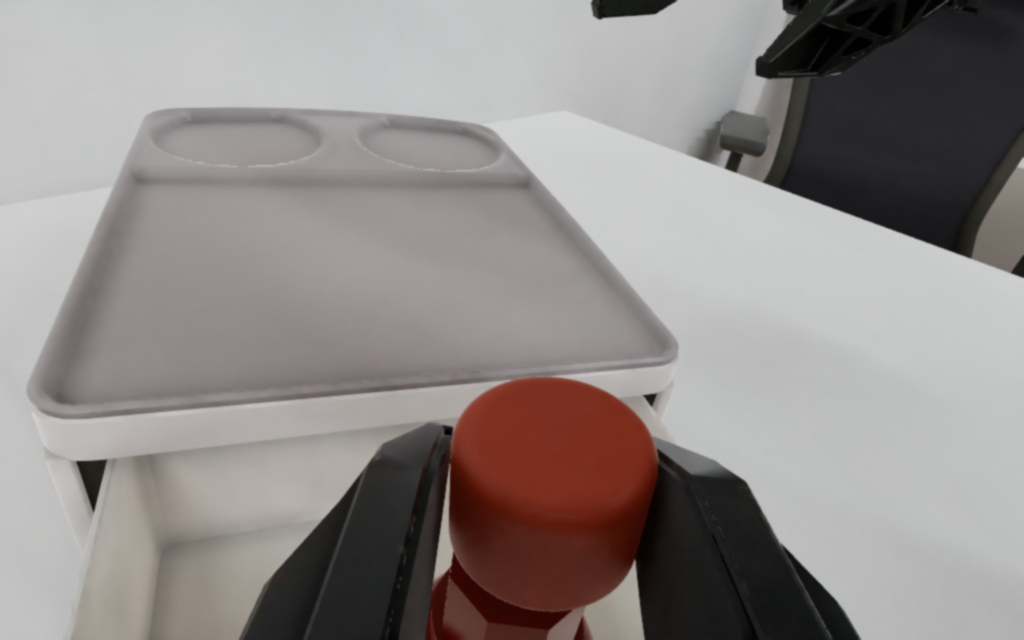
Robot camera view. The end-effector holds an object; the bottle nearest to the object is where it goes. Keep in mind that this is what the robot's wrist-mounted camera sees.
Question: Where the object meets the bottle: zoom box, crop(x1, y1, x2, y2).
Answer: crop(360, 300, 700, 640)
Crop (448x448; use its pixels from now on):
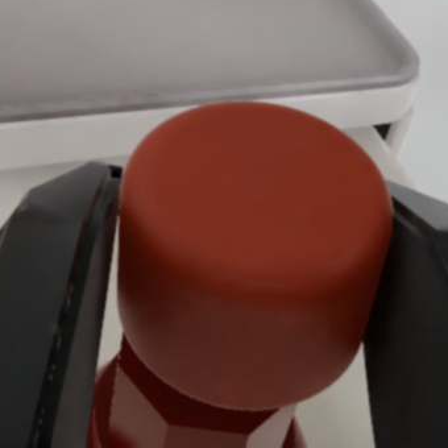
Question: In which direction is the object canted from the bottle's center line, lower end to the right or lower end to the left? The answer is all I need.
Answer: right
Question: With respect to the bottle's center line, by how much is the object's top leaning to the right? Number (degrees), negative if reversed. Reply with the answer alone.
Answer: -4.2
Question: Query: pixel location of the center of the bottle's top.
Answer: (212, 342)
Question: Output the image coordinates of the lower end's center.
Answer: (240, 297)
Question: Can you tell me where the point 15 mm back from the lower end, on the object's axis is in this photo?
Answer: (253, 209)
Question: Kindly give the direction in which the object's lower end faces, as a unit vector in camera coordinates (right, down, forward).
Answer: [-0.07, 0.84, 0.54]
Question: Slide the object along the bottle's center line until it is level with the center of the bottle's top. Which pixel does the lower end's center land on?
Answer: (227, 345)
